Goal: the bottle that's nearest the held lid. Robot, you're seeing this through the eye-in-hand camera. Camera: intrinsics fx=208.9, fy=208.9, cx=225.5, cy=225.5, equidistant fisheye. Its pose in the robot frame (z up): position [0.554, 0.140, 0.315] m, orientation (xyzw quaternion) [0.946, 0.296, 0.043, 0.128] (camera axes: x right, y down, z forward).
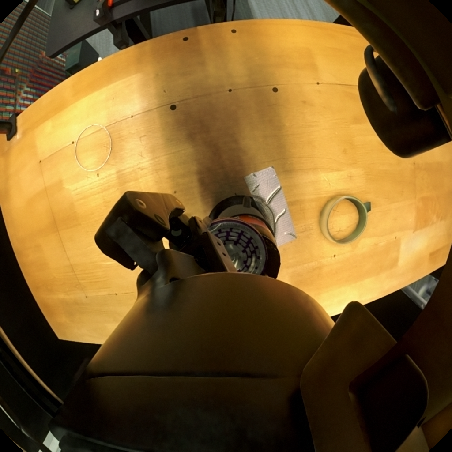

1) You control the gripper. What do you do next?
Tilt the held lid's tail end 6.5° away from the viewer, pivoting on its leading end. Move the held lid 18 mm to the right and 22 mm away from the viewer. Then guide it straight on.
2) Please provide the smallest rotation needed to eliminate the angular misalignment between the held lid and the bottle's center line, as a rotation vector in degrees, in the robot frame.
[6, 3, 0]
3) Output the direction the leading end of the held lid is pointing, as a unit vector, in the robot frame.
[0.06, -0.10, -0.99]
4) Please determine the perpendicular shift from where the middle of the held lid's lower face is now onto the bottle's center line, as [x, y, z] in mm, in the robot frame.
[28.8, -3.3, 0.0]
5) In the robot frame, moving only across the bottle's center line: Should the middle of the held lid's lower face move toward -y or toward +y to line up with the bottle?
-y
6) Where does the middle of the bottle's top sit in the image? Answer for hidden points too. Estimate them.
[250, 267]
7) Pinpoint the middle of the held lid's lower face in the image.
[228, 255]
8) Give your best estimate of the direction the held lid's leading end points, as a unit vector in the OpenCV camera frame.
[-0.02, -0.15, 0.99]
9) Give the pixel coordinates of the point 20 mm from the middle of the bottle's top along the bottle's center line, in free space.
[252, 278]
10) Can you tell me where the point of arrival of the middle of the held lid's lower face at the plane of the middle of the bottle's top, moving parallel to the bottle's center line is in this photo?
[228, 249]
